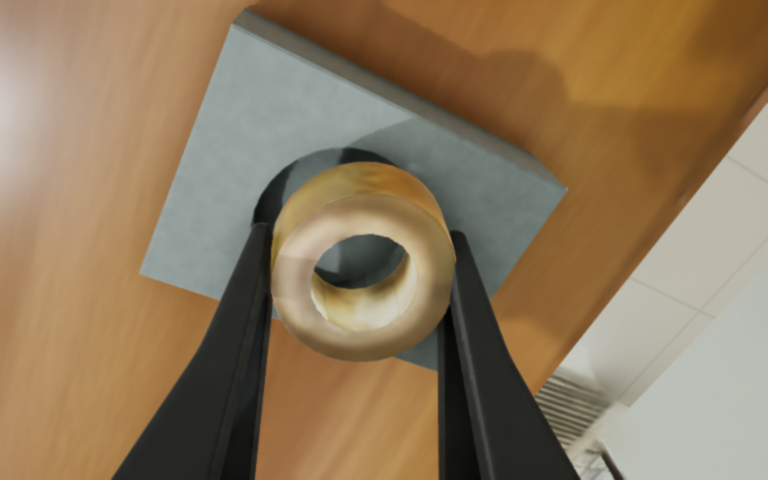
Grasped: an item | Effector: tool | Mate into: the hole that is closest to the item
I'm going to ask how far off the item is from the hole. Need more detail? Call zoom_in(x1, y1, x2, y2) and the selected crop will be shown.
zoom_in(170, 20, 580, 430)
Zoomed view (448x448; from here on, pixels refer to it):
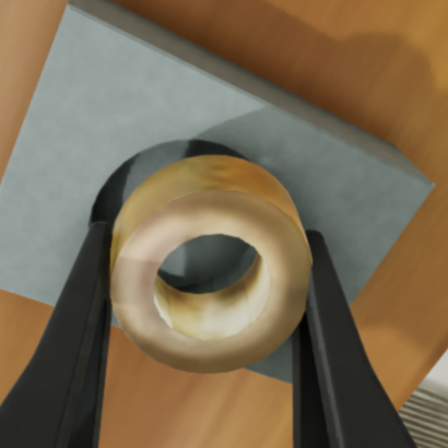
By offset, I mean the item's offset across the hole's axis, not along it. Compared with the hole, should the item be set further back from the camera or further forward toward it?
Further back
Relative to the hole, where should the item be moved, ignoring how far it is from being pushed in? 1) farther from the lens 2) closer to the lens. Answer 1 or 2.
1
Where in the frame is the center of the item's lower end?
(204, 247)
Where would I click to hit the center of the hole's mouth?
(180, 230)
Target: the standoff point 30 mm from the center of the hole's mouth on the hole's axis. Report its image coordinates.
(186, 297)
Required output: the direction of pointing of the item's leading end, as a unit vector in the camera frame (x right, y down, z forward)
[-0.04, -0.49, 0.87]
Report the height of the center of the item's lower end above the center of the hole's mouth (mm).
13.9 mm
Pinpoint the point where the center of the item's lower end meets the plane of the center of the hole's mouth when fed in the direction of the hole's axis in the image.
(200, 220)
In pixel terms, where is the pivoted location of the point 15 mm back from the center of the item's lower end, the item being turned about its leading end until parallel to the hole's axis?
(209, 282)
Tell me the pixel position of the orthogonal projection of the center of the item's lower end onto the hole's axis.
(183, 258)
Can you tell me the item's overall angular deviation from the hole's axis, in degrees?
4 deg
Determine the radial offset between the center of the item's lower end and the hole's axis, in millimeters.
5.6 mm
